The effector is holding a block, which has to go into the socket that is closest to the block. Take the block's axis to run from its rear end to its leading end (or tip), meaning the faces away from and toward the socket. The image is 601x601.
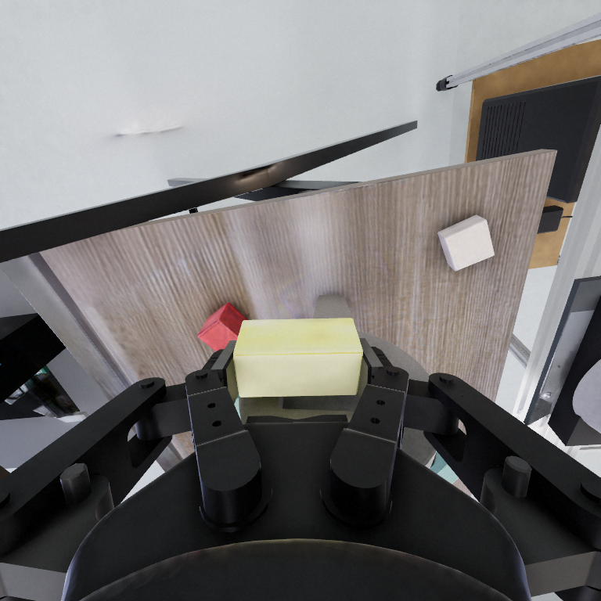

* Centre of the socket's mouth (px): (337, 385)
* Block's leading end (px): (297, 376)
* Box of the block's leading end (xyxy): [238, 357, 356, 399]
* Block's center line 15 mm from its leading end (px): (297, 355)
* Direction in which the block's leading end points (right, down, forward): [0.02, 0.87, 0.50]

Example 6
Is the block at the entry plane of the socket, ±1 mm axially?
No
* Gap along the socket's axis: 7.9 mm
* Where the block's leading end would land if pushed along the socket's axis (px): (298, 386)

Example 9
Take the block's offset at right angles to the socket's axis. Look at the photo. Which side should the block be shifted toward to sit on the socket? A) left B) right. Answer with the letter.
B

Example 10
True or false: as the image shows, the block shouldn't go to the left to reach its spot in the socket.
True

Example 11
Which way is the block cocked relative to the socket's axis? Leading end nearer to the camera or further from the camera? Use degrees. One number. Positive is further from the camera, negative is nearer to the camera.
-1

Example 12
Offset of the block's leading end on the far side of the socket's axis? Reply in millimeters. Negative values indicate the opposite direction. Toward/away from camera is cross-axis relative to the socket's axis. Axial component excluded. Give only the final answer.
-2.1

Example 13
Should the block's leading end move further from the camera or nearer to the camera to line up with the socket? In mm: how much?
Further, 2.1 mm

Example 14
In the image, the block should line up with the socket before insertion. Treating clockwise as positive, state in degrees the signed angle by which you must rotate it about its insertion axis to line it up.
+4°

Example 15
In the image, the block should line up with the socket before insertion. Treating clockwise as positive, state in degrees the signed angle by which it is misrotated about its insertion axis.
-4°
